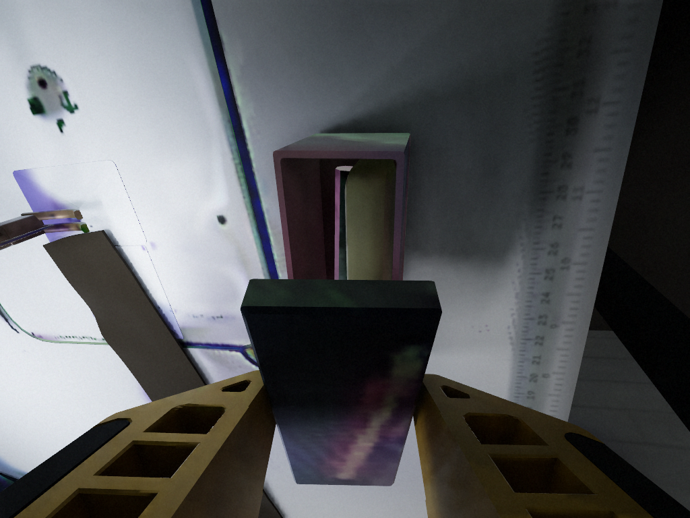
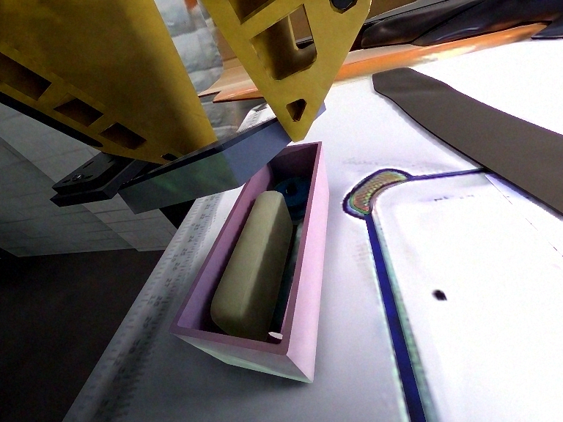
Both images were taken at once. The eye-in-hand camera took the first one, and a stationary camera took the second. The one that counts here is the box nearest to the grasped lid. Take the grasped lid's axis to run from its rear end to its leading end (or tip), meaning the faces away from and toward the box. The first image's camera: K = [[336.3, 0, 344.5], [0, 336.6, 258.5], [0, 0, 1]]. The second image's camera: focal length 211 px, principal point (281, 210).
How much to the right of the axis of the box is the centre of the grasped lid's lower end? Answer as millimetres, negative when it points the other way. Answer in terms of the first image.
8.0

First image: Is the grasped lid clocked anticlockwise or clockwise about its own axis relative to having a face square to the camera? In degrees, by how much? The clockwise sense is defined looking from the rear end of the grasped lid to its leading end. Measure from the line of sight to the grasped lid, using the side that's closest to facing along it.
anticlockwise, 1°

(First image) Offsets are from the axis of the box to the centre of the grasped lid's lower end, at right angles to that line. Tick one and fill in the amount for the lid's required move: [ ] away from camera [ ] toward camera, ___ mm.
Toward camera, 18.5 mm

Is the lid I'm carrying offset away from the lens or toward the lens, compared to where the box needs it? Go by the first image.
It's offset away from the lens.

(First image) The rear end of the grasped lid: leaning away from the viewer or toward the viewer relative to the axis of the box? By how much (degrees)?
away, 11°

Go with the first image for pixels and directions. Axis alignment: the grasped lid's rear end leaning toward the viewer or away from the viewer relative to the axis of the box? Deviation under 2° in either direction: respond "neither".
away

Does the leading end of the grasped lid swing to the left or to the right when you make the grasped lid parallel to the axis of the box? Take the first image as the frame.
right

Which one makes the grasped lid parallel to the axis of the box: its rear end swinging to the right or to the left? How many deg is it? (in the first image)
left, 14°

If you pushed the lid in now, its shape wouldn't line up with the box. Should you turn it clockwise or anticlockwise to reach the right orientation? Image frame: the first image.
Turn it anticlockwise.

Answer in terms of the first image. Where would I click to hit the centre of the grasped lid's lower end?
(343, 400)

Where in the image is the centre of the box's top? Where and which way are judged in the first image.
(342, 311)

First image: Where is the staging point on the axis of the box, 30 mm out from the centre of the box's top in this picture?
(314, 388)

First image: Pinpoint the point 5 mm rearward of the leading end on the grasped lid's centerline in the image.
(343, 418)

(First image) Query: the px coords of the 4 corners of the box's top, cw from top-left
(274, 153), (404, 154), (391, 422), (304, 408)

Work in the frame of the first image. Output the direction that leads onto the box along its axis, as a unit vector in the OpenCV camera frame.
[0.21, -0.45, 0.87]

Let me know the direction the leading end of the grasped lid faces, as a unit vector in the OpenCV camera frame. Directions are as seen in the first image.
[0.02, -0.65, 0.76]

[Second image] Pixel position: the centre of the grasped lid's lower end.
(263, 144)

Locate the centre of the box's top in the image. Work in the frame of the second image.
(269, 205)

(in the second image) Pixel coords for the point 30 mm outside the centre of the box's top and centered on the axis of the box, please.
(239, 131)

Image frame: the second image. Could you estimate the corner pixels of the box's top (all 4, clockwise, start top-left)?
(263, 149), (321, 141), (285, 352), (168, 329)

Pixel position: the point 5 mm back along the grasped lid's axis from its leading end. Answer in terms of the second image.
(258, 131)

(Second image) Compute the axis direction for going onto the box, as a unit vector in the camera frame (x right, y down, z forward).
[0.25, 0.71, 0.66]

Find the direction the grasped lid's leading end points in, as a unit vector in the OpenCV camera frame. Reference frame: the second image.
[0.36, 0.84, 0.41]

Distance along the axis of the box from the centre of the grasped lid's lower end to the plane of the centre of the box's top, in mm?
15.6 mm

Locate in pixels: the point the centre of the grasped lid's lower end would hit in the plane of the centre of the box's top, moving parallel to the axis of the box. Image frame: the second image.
(274, 175)

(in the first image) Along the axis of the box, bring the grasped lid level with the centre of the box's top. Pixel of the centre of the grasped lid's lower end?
(353, 362)
